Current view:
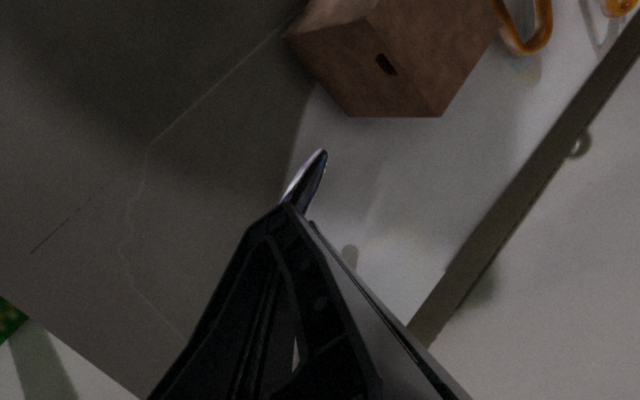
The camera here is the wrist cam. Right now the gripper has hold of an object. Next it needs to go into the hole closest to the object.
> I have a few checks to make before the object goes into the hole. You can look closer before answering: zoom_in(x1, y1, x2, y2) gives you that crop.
zoom_in(240, 0, 480, 240)
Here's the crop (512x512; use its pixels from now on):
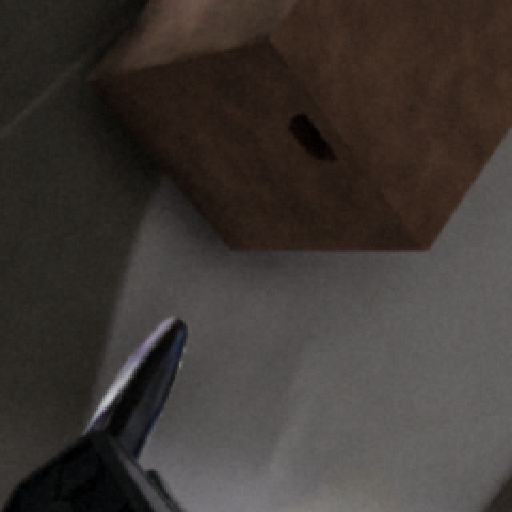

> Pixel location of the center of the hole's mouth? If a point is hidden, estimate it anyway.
(310, 139)

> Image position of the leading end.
(173, 321)

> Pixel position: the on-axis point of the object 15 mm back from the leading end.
(123, 416)

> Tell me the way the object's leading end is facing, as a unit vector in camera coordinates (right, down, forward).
[0.41, -0.80, 0.43]

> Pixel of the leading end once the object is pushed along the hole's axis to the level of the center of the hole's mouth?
(312, 131)

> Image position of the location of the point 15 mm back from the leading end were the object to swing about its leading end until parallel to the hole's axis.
(106, 414)

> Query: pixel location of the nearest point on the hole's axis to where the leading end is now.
(172, 327)

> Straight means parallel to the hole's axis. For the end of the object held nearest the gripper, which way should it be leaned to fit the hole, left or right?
left

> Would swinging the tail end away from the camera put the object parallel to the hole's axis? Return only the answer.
Yes

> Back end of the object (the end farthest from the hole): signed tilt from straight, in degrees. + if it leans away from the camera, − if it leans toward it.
-11°

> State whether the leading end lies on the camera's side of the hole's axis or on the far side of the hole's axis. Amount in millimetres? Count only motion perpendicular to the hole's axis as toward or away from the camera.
Camera's side, 1.9 mm
